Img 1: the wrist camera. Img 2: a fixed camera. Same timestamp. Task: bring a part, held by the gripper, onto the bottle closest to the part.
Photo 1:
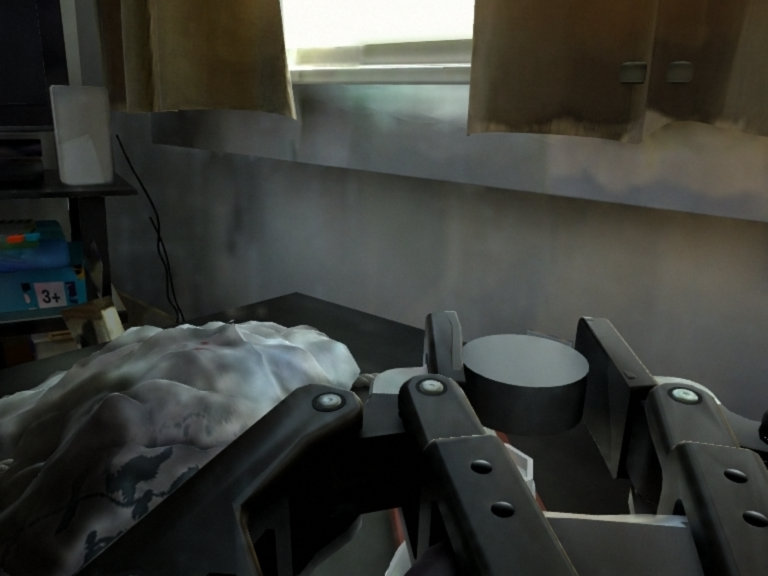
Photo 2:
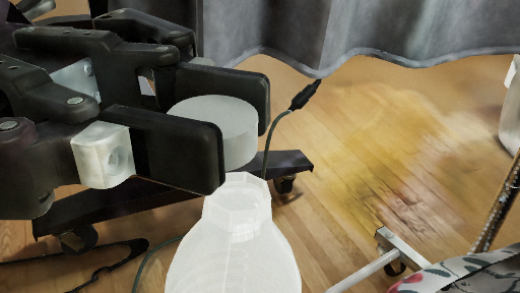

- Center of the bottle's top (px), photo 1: (487, 462)
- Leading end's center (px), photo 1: (518, 404)
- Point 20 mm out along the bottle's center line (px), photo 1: (493, 391)
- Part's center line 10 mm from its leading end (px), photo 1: (522, 366)
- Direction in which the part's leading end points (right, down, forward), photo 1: [-0.02, 0.95, 0.32]
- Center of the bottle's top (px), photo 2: (238, 191)
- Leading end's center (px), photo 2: (213, 146)
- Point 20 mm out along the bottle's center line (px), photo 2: (240, 146)
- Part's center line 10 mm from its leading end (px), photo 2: (212, 121)
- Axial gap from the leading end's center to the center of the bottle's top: 20 mm
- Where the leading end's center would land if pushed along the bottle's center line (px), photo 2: (213, 193)
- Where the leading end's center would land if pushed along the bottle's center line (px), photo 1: (511, 479)

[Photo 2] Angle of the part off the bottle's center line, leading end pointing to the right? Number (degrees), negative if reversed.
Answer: +2

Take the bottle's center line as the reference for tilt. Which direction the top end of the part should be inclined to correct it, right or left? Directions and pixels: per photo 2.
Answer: It should be inclined to the right.

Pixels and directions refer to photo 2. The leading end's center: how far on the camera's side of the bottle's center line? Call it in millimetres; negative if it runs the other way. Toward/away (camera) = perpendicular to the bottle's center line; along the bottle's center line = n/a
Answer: +1

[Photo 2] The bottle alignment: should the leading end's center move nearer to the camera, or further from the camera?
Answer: Further

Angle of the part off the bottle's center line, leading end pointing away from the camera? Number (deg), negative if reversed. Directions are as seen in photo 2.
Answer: -1

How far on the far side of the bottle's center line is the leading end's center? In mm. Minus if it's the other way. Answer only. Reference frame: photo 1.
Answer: -7
